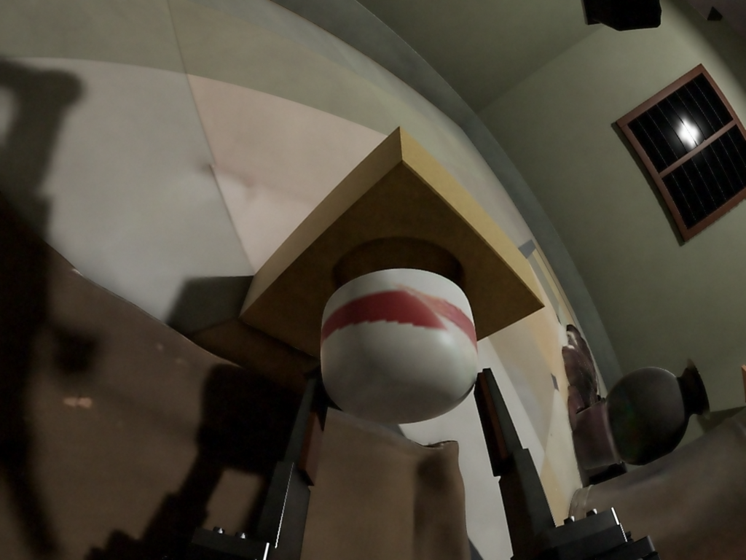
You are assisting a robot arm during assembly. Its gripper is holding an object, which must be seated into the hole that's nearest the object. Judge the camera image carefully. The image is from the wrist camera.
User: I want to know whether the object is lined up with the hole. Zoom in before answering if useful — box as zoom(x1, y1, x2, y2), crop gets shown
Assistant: zoom(240, 170, 520, 450)
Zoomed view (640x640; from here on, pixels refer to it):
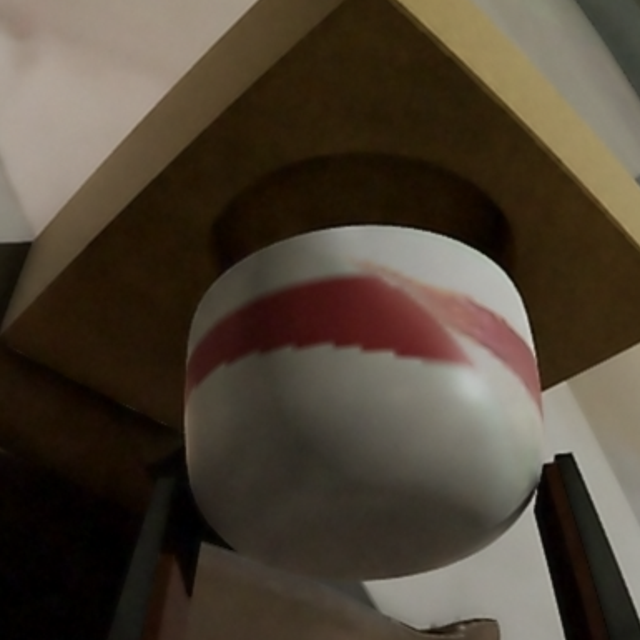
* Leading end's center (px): (358, 343)
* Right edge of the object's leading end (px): (521, 333)
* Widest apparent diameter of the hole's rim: 312 px
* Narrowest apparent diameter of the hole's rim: 212 px
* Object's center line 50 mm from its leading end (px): (372, 548)
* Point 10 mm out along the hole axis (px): (360, 306)
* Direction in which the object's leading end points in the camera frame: [-0.01, -0.72, 0.69]
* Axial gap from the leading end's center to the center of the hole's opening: 21 mm
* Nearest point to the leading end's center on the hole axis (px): (361, 342)
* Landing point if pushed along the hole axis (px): (358, 276)
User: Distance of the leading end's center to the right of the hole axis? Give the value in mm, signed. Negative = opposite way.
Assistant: -1
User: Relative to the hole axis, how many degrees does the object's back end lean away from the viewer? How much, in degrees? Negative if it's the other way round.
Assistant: 0
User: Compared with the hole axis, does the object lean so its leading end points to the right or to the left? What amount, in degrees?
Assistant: Left, 3°
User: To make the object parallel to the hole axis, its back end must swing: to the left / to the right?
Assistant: Left
